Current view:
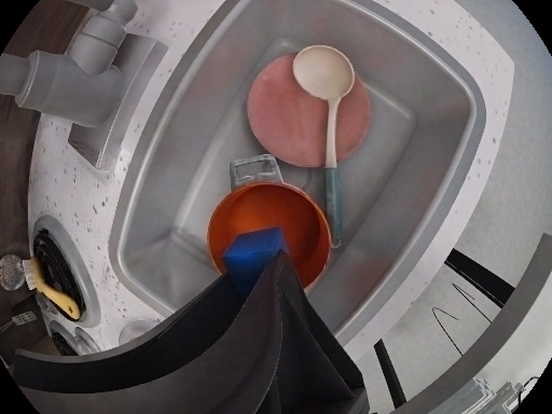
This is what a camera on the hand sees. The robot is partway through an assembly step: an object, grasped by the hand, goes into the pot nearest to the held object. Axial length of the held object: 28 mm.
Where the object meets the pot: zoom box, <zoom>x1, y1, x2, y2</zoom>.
<zoom>180, 90, 420, 330</zoom>
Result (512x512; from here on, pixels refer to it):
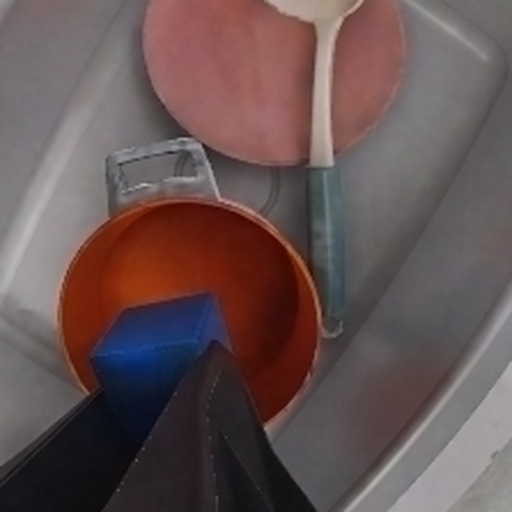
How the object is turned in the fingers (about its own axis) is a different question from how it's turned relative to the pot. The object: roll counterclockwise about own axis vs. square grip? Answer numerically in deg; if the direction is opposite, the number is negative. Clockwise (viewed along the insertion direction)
-12
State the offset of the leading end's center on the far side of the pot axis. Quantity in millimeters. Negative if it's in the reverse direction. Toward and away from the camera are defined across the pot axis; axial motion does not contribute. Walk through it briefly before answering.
Leading end at [181, 341], pot at [185, 334]
Gap along the axis ≈ 8.8 mm
Pushed straight in, it lands at [185, 331]
Its miss has a component of 3.2 px to the near side
Scale that way ≈ 2.98 px/mm
Offset = 3.2 / 2.98 = 1.1 mm
Final answer: -1.1
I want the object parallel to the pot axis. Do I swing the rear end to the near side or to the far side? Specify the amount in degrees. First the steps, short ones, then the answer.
Leading end at [181, 341]
20 mm back along its center line: [165, 380]
If it were straight, that would be at [170, 371]
The difference has a component of 10.1 px to the far side
At about 3.47 px/mm, that's 10.1 / 3.47 = 2.9 mm
Its rear end leans asin(2.9 / 20) = 8° that way, so its leading end points to the near side
Final answer: 8° to the near side
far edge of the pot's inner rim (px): [148, 435]
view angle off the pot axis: 23°
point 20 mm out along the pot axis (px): [175, 361]
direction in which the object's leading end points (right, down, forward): [0.15, -0.31, 0.94]
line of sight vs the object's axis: 32°
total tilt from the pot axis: 8°
